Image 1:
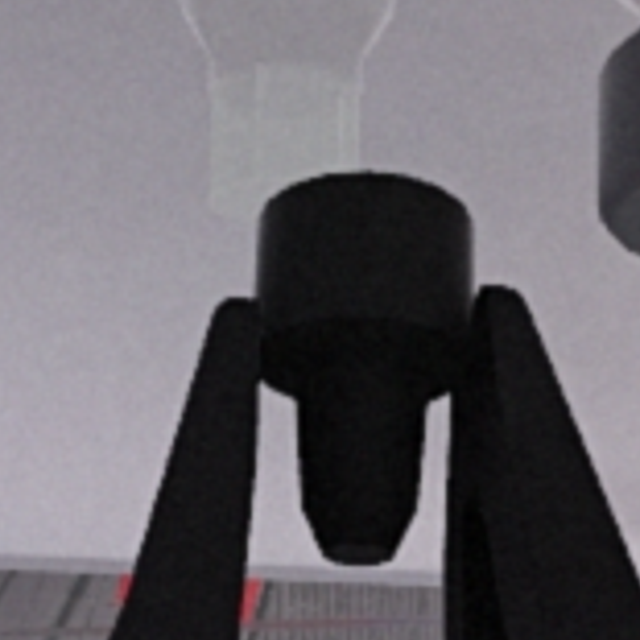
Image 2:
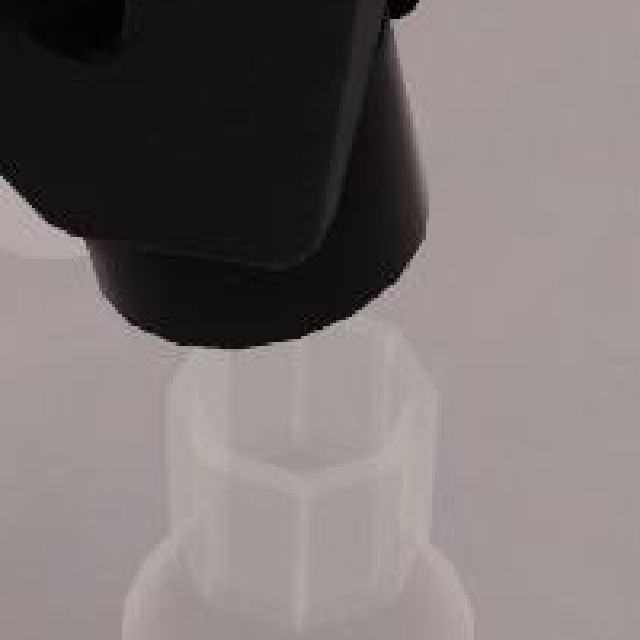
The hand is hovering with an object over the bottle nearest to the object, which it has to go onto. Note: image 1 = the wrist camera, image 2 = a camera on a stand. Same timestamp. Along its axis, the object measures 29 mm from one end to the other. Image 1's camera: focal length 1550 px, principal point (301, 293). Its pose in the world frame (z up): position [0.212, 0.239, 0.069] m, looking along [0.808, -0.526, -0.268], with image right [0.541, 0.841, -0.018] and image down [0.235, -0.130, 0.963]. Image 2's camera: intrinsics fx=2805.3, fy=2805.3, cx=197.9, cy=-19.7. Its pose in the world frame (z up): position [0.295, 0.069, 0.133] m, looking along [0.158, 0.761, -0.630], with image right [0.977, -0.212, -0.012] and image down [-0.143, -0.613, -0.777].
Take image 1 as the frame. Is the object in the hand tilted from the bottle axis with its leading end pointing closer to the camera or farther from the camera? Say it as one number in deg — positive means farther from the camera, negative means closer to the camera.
11.7
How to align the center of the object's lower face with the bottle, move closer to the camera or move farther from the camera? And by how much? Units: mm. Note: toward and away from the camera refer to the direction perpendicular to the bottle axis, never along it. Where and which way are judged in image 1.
4.8 mm farther
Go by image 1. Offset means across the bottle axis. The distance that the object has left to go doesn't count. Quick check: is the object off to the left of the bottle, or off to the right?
It's off to the right.
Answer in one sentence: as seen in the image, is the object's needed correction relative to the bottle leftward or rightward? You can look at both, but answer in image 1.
Its needed correction is leftward.
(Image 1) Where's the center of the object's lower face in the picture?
(365, 226)
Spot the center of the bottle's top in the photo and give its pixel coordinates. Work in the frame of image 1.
(284, 203)
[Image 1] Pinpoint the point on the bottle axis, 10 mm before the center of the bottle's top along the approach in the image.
(281, 311)
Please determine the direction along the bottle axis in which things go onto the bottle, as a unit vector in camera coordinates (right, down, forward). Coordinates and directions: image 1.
[0.02, -0.96, 0.27]
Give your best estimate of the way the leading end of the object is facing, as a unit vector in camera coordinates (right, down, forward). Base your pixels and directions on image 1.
[0.02, -0.89, 0.46]
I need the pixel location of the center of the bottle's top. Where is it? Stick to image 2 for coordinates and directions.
(303, 391)
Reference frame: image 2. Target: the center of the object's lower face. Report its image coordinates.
(260, 229)
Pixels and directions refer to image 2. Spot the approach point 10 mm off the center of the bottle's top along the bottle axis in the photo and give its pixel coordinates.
(305, 253)
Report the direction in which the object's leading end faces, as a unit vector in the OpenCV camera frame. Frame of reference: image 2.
[0.20, 0.80, 0.56]
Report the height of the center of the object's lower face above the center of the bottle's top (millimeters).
3.6
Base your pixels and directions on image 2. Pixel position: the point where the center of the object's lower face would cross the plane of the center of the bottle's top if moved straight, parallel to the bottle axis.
(260, 278)
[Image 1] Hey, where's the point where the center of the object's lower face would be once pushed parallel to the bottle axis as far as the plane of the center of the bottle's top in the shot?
(365, 186)
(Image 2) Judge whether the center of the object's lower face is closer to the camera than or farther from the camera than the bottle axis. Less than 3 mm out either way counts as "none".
farther
